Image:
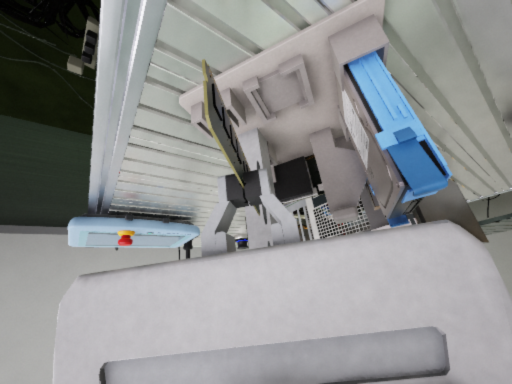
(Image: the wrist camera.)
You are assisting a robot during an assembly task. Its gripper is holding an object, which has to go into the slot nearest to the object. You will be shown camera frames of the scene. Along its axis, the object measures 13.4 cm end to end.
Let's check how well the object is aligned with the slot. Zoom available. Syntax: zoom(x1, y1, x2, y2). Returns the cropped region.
zoom(110, 100, 320, 310)
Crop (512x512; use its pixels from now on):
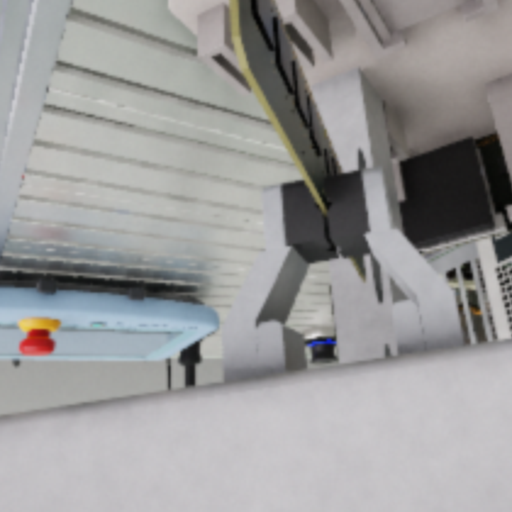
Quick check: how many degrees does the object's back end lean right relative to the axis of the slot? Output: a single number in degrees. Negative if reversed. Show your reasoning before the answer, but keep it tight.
Leading end at (360, 244)
50 mm back along its center line: (336, 193)
If it were straight, that would be at (292, 197)
The difference has a component of 41.9 px right
At about 3.03 px/mm, that's 41.9 / 3.03 = 13.8 mm
Its back end leans asin(13.8 / 50) = 16° that way, so its leading end points left
Answer: 16
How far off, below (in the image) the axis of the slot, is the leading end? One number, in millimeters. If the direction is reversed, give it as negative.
3.9
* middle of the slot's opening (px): (376, 269)
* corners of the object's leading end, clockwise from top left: (354, 211), (357, 211), (367, 279), (363, 280)
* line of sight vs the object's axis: 19°
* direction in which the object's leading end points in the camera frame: [0.15, 0.34, 0.93]
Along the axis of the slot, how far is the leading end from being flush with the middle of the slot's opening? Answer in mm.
Unclear at this size: about 44 to 70 mm. A closer look would settle it.
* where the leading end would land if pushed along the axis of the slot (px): (403, 274)
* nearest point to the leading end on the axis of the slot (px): (329, 239)
